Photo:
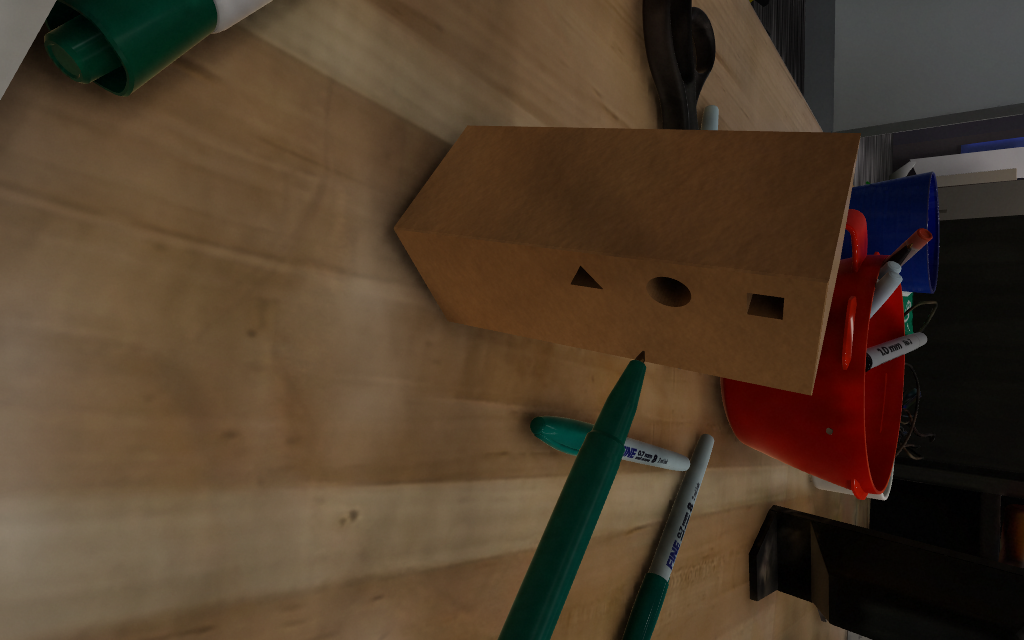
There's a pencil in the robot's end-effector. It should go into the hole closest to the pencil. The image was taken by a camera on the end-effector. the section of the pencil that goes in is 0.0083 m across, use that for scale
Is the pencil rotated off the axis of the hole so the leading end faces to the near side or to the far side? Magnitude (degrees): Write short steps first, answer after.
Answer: If it were straight, the pencil would be seen about 59° from end-on
It's seen about 65° from end-on
Its rear end leans 65 - 59 = 6° to the far side, so its leading end points to the near side
Answer: Near side, 6°

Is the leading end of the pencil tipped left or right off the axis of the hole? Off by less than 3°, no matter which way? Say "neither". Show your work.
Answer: Leading end at [643, 351]
50 mm back along its center line: [547, 582]
If it were straight, that would be at [554, 581]
The difference has a component of 6.6 px left
At about 5.79 px/mm, that's 6.6 / 5.79 = 1.1 mm
Its rear end leans asin(1.1 / 50) = 1° that way, so its leading end points right
Answer: neither

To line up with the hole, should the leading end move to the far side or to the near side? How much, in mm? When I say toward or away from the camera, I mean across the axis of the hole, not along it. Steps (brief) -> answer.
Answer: Leading end at [643, 351], hole at [668, 292]
Gap along the axis ≈ 15.3 mm
Pushed straight in, it lands at [664, 297]
Its miss has a component of 5.8 px to the far side
Scale that way ≈ 2.72 px/mm
Offset = 5.8 / 2.72 = 2.1 mm
Answer: Near side, 2.1 mm

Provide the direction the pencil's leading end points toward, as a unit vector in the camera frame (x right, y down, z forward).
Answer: [0.43, -0.82, 0.38]

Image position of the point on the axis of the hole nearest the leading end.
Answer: [647, 347]

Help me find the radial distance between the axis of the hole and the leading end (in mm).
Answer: 2.2 mm
